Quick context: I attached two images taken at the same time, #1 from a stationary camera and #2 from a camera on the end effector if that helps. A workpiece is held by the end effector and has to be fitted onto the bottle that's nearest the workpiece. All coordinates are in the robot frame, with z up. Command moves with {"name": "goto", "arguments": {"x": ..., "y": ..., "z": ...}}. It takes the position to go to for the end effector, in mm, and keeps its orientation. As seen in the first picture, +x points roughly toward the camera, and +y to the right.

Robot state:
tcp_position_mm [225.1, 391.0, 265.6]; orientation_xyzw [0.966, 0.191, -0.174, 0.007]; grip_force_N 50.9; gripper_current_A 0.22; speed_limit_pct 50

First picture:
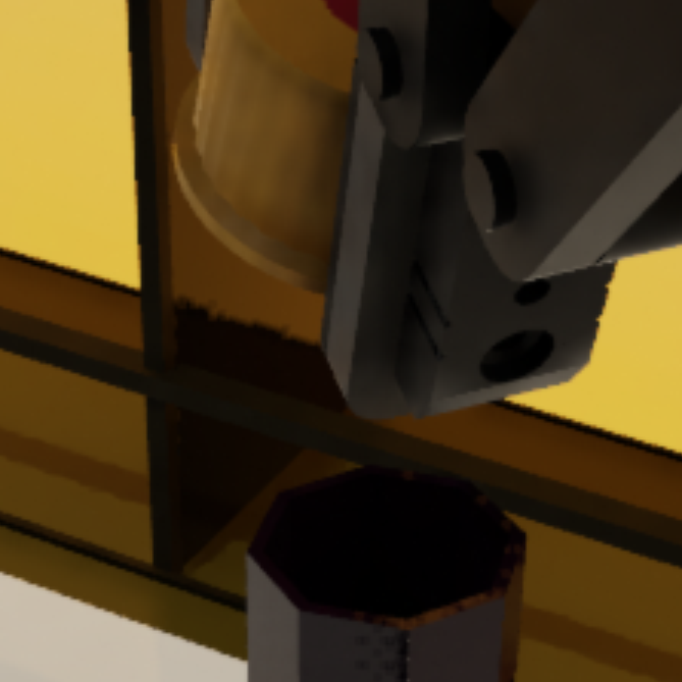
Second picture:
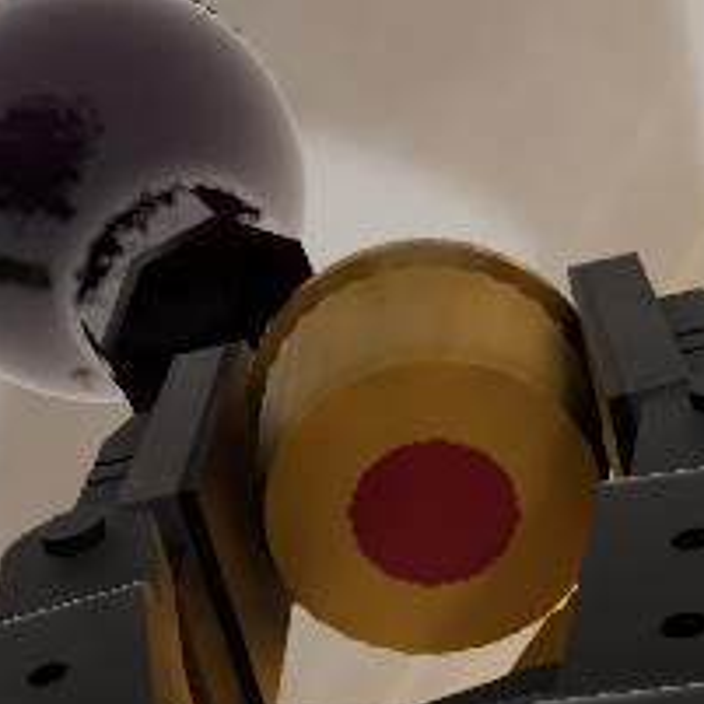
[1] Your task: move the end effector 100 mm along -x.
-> {"name": "goto", "arguments": {"x": 125.1, "y": 391.0, "z": 265.6}}
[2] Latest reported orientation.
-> [0.966, 0.191, -0.174, 0.007]
